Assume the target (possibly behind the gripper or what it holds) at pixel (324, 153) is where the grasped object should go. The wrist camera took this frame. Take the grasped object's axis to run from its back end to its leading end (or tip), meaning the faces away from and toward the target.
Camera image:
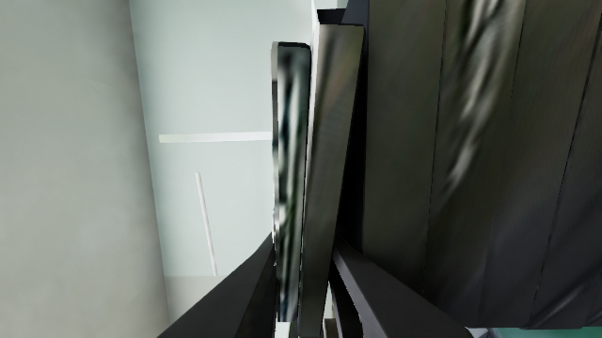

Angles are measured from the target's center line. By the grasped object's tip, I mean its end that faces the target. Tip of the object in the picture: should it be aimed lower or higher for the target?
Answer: higher

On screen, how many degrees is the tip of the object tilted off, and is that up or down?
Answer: 3.4°, down

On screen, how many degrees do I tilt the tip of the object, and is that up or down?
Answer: 3.4°, up

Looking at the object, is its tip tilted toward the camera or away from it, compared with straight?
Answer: away
